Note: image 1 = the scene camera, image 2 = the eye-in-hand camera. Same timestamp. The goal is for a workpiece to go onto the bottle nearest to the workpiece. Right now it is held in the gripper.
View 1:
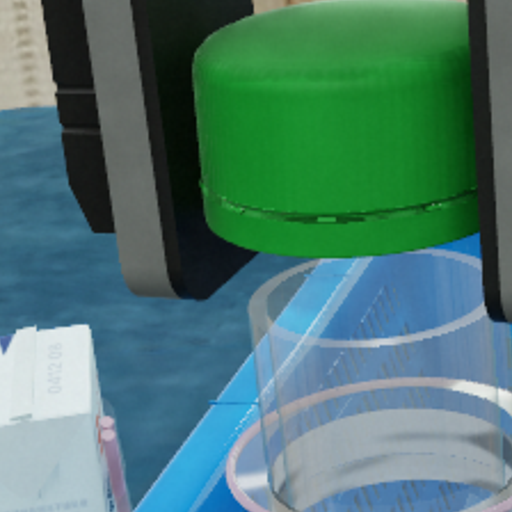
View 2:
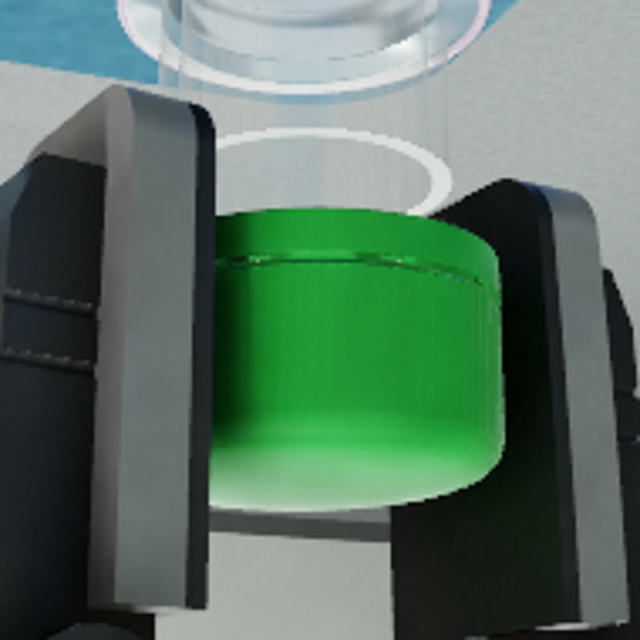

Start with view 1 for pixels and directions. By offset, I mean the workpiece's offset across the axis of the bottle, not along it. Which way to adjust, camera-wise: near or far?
Near.
